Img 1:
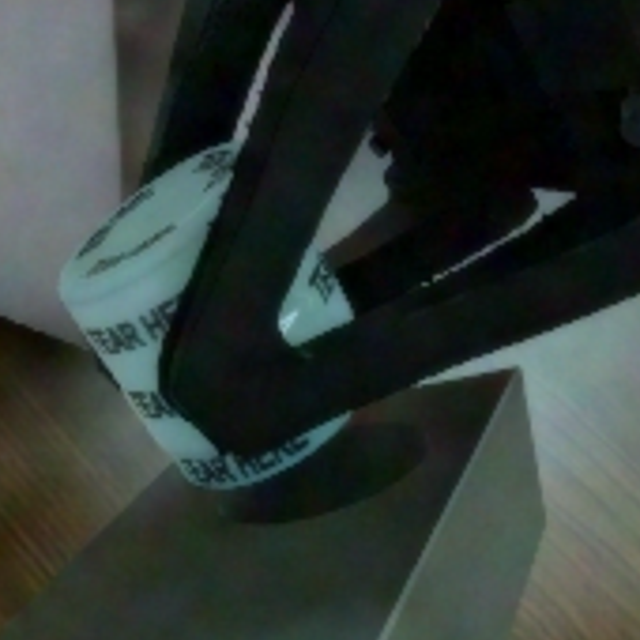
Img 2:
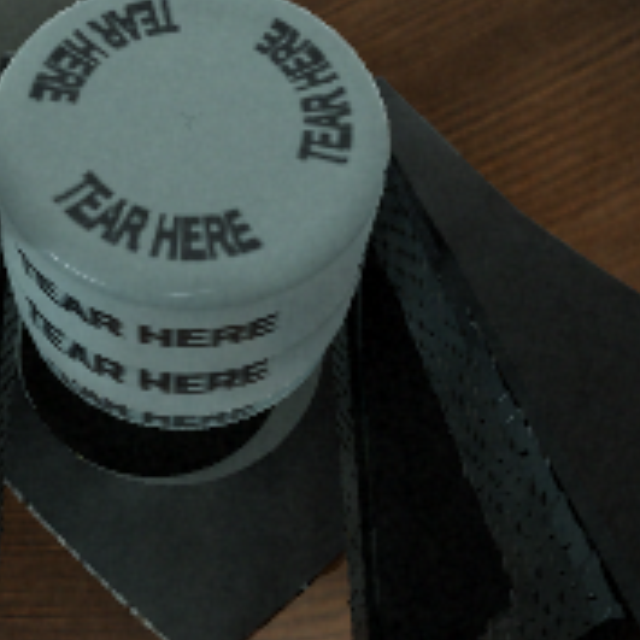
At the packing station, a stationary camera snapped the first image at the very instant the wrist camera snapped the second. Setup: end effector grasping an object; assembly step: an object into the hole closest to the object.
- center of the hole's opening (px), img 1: (320, 470)
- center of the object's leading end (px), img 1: (275, 417)
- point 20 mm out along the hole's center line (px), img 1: (282, 342)
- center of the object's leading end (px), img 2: (181, 288)
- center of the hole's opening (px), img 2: (171, 339)
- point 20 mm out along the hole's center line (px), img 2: (195, 319)
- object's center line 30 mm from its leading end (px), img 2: (188, 134)
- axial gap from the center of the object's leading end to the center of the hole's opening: 10.6 mm
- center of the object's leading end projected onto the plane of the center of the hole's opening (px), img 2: (170, 302)
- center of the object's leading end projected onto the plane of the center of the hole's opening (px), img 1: (296, 482)

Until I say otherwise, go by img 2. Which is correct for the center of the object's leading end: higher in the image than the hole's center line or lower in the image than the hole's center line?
higher

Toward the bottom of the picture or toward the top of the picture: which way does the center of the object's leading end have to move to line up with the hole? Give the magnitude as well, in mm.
down, 4.4 mm

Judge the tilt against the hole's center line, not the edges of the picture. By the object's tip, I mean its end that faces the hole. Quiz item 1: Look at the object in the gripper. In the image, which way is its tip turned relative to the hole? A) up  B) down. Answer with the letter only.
B

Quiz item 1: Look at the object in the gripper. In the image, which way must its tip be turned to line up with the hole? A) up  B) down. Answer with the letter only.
A

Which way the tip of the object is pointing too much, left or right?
It points too much to the right.

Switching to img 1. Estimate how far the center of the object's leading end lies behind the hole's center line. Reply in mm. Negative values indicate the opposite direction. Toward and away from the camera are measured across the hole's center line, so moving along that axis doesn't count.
-1.7
